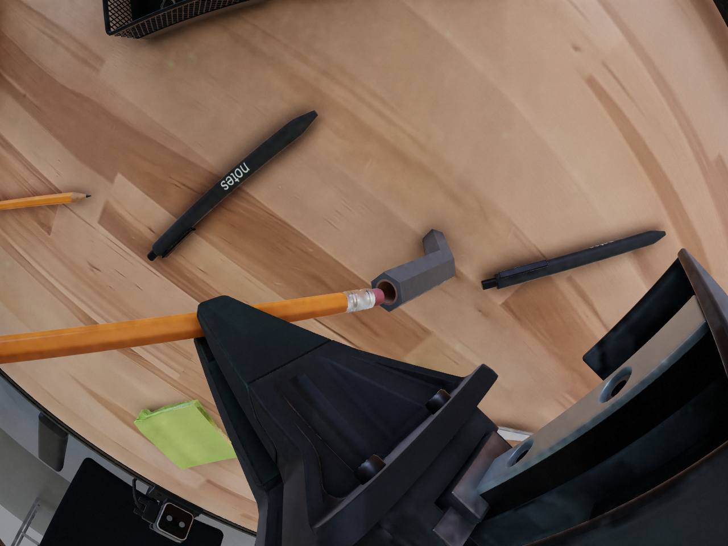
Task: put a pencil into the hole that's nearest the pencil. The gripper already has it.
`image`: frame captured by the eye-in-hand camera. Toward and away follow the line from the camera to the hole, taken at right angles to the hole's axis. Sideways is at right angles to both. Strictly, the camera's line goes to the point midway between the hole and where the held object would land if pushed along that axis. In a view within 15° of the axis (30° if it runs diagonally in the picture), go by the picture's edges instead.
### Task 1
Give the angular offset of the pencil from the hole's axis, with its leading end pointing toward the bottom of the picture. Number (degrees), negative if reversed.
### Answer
12
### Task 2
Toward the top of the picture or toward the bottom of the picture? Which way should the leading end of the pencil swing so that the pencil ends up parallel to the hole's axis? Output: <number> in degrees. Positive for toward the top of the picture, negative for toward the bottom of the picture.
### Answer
12
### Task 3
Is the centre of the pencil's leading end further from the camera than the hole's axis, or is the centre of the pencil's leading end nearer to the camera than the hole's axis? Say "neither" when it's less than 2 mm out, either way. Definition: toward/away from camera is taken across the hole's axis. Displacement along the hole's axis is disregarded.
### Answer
neither
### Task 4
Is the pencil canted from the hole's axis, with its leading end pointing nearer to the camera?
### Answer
Yes
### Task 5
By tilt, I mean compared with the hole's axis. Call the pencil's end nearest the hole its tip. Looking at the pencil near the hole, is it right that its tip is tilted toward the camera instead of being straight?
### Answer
Yes
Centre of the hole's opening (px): [386, 292]
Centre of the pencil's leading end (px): [379, 296]
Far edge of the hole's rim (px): [378, 295]
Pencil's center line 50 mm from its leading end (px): [261, 315]
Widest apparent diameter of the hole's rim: 23 px
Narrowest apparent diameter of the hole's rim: 17 px
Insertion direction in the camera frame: [0.63, -0.23, 0.74]
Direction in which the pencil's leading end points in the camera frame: [0.78, -0.09, 0.62]
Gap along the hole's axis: 4.7 mm
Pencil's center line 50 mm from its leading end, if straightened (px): [280, 341]
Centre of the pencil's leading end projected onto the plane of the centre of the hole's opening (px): [386, 293]
